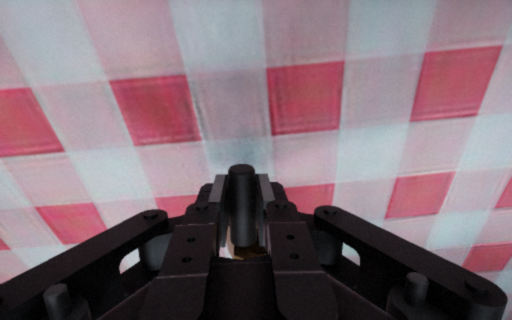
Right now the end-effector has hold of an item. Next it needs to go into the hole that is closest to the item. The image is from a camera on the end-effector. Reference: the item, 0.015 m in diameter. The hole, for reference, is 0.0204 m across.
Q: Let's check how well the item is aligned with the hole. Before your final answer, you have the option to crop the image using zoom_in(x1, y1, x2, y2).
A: zoom_in(170, 160, 330, 320)
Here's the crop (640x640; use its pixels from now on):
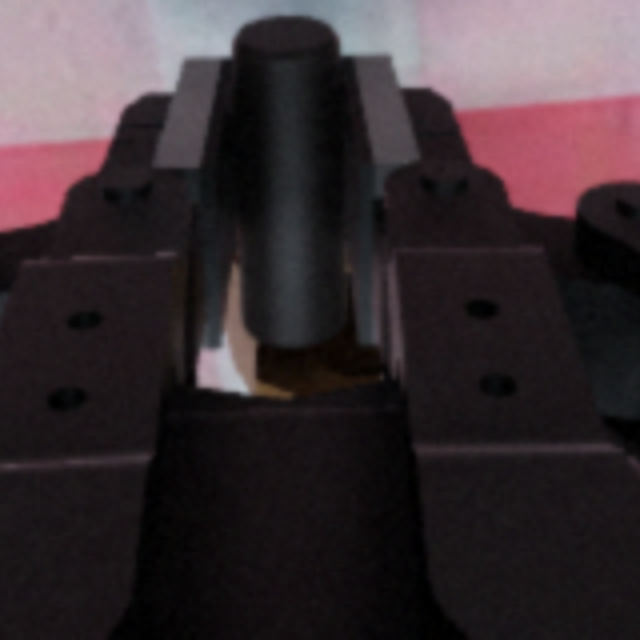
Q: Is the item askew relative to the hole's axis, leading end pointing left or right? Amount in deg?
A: Left, 8.3 deg
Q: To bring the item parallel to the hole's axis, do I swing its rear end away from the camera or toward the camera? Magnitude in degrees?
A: Toward, 13.9 deg
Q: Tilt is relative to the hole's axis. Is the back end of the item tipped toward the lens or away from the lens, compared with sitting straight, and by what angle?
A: Away from the lens, 13.9°
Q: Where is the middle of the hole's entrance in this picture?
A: [366, 316]
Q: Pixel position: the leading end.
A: [294, 314]
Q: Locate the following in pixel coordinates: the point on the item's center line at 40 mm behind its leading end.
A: [286, 51]
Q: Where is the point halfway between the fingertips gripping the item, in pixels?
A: [289, 143]
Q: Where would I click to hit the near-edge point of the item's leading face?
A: [300, 347]
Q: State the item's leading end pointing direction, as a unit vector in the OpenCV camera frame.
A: [0.01, 0.94, 0.34]
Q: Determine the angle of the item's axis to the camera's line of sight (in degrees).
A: 54.7 deg
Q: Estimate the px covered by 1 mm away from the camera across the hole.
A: 5.6
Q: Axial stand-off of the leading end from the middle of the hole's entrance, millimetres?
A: 2.5 mm
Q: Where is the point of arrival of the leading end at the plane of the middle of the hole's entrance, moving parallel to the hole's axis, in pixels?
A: [296, 326]
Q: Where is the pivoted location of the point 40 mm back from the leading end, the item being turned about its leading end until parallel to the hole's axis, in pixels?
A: [246, 96]
